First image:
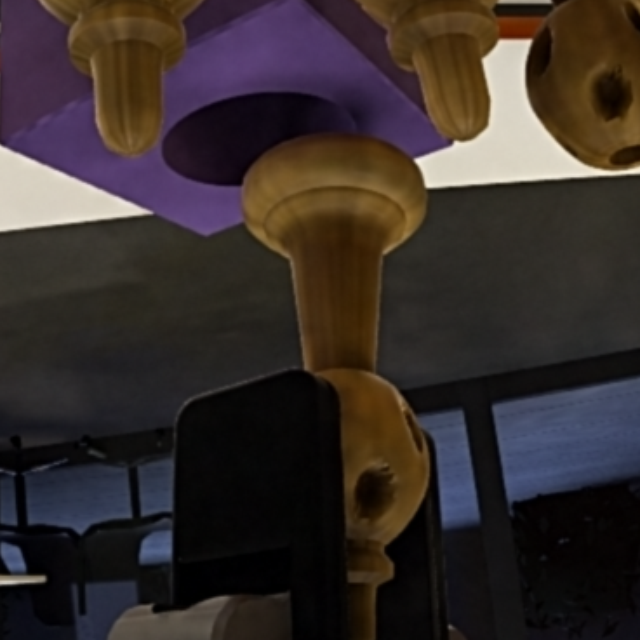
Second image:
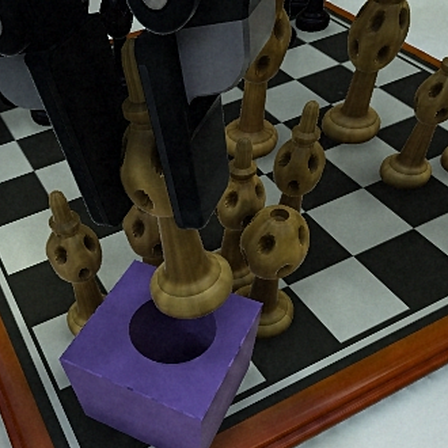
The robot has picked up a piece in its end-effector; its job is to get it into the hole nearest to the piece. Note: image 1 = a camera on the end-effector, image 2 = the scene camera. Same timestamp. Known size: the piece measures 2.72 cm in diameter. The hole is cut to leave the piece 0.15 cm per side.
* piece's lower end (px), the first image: (333, 183)
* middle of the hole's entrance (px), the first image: (258, 143)
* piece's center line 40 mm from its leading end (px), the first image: (342, 444)
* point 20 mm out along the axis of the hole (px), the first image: (274, 263)
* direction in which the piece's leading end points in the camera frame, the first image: [-0.02, -0.90, 0.44]
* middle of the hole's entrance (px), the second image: (172, 327)
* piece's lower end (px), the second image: (192, 290)
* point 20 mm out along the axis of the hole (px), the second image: (169, 285)
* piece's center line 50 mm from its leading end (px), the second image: (154, 134)
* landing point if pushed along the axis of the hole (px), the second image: (192, 309)
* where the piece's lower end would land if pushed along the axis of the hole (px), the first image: (324, 127)

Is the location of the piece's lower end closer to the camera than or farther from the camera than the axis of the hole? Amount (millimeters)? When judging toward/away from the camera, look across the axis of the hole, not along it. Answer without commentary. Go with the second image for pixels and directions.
farther, 7.6 mm

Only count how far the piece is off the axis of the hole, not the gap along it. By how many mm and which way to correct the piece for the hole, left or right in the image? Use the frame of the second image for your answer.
7.2 mm left

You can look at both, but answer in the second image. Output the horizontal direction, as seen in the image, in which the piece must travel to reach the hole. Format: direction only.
left

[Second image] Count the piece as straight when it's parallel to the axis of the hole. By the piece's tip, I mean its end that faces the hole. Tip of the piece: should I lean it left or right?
Left.

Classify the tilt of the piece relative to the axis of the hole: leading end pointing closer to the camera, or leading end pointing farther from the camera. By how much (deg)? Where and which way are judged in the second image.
closer, 3.6°

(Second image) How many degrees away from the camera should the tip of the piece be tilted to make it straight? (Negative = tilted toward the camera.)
3.6°
